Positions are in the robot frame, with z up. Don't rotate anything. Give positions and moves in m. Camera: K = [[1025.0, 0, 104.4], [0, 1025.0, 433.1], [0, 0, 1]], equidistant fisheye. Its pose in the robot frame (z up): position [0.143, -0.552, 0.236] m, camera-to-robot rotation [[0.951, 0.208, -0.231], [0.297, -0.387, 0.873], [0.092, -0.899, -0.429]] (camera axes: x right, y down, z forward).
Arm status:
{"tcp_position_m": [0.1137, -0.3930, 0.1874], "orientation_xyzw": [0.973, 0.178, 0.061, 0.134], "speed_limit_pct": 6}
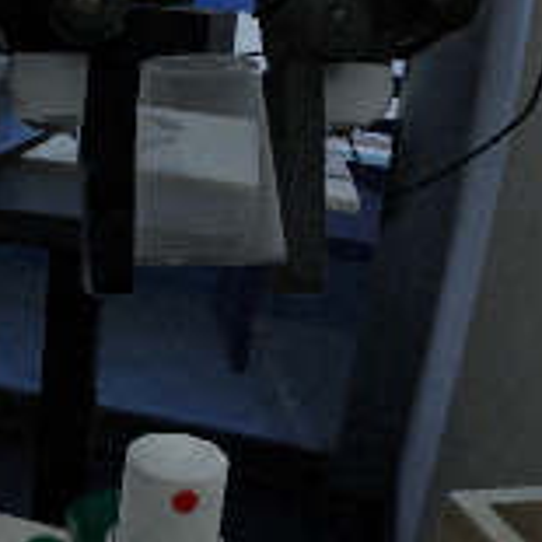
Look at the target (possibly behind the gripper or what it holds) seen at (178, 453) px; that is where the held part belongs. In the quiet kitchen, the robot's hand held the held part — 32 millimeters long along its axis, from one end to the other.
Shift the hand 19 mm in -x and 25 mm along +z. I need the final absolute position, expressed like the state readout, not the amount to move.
[0.0947, -0.3930, 0.2124]
